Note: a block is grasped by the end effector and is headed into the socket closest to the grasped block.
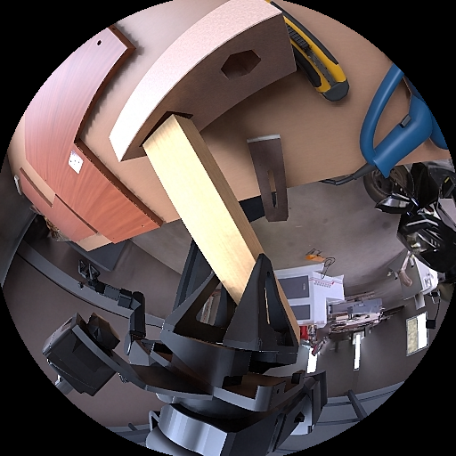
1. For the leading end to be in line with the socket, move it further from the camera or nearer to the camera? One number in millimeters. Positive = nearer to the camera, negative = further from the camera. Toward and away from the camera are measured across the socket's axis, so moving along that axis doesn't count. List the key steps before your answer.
Leading end at (166, 131), socket at (165, 129)
Gap along the axis ≈ 0.6 mm
Pushed straight in, it lands at (166, 130)
Its miss has a component of 1.2 px further from the camera
Scale that way ≈ 0.52 px/mm
Offset = 1.2 / 0.52 = 2.3 mm
=> 2.3

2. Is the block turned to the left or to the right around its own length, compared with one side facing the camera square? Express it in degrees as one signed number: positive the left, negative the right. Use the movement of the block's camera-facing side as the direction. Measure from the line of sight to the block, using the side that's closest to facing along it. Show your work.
Across its leading end, its midline runs from (152, 145) to (182, 116)
Square to the camera, that would run from (146, 143) to (186, 120)
So it's rolled about 30° to the left
=> 30

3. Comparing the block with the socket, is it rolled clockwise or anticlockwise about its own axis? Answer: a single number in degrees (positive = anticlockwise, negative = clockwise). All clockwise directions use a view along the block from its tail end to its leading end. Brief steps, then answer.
Across its leading end, its midline runs from (152, 145) to (182, 116)
Matched to the socket, that would run from (155, 144) to (180, 116)
So it's rolled about 9° clockwise
=> -9

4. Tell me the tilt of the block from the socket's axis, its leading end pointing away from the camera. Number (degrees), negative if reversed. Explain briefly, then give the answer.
If it were straight, the block would be seen about 62° from end-on
It's seen about 61° from end-on
Its tail end leans 62 - 61 = 1° nearer to the camera, so its leading end points further from the camera
=> 1

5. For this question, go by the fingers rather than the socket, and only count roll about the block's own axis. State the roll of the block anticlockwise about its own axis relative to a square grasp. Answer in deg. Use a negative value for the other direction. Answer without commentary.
-9

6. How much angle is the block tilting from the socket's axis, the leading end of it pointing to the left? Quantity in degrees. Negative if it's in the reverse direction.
0
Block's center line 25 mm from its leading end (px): (179, 154)
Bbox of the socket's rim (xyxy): [138, 110, 194, 147]
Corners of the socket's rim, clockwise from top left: (166, 110), (194, 114), (164, 143), (138, 147)
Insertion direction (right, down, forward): [-0.48, -0.85, -0.22]
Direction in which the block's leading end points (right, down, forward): [-0.48, -0.85, -0.20]
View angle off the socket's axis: 62°
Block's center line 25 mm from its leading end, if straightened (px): (179, 154)
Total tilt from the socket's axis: 1°
